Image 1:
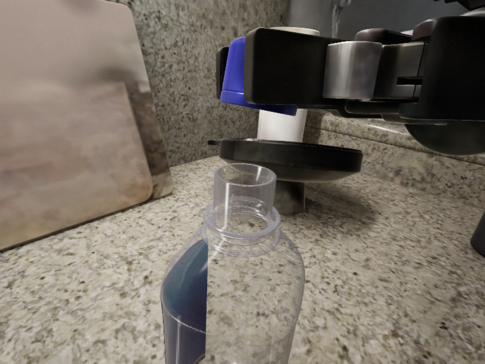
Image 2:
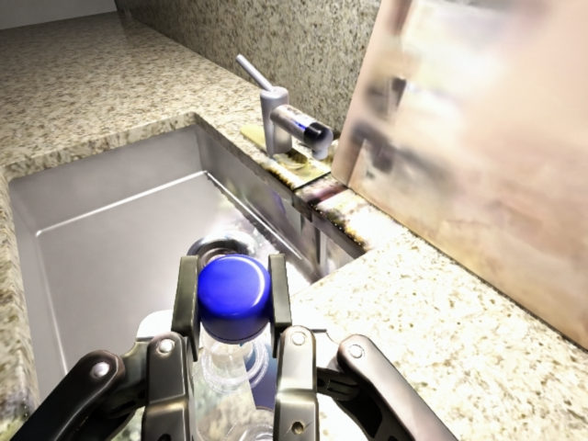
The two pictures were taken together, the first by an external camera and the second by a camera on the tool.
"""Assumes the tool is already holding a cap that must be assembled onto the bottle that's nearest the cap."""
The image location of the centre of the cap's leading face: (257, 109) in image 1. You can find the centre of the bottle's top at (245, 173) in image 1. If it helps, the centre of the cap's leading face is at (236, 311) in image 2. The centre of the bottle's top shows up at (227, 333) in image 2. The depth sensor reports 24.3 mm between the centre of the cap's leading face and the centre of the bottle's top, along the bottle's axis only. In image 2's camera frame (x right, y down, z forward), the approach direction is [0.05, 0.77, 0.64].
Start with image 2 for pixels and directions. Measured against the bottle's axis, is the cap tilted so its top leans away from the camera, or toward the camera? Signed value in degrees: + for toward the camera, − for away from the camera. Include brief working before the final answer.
If it were straight, the cap would be seen about 38° from end-on
It's seen about 29° from end-on
Its top leans 38 - 29 = 9° toward the camera, so its leading end points away from the camera
Answer: 9
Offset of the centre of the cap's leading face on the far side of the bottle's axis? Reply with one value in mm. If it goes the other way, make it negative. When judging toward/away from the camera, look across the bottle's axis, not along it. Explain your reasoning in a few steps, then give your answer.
Image 2: leading end at (236, 311), bottle at (227, 333)
Image 1: leading end at (257, 109), bottle at (245, 173)
Let g be the gap along the axis, d the offset away from image 2's camera, and s the offset to the right in image 2
s ≈ 6.6 mm
In image 2 it looks 7.6 mm out along the axis: 0.59 g + 0.81 d - 0.02 s = 7.6
In image 1 it looks 26.3 mm out along the axis: 0.93 g - 0.22 d + 0.31 s = 26.3
Solving: g = 24.2 mm, d = -8.1 mm
Answer: -8.1
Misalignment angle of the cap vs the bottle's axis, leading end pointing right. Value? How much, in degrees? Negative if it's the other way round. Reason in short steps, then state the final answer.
Leading end at (236, 311)
20 mm back along its center line: (233, 286)
If it were straight, that would be at (229, 280)
The difference has a component of 2.9 px right
At about 2.56 px/mm, that's 2.9 / 2.56 = 1.1 mm
Its top leans asin(1.1 / 20) = 3° that way, so its leading end points left
Answer: -3
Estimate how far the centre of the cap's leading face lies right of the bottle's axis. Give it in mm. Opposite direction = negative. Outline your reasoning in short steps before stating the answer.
Leading end at (236, 311), bottle at (227, 333)
Gap along the axis ≈ 24.3 mm
Pushed straight on, it lands at (243, 342)
Its miss has a component of 14.0 px right
Scale that way ≈ 2.13 px/mm
Offset = 14.0 / 2.13 = 6.6 mm
Answer: 6.6
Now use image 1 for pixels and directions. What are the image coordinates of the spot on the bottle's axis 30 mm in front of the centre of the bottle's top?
(251, 96)
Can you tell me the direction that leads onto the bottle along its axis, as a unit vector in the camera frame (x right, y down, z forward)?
[-0.07, 0.91, 0.40]
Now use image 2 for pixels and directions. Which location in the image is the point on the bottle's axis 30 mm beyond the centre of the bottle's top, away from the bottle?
(215, 293)
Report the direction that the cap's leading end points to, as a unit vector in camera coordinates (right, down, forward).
[-0.06, 0.67, 0.74]
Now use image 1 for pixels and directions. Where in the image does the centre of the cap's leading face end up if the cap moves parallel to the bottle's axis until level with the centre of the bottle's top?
(252, 165)
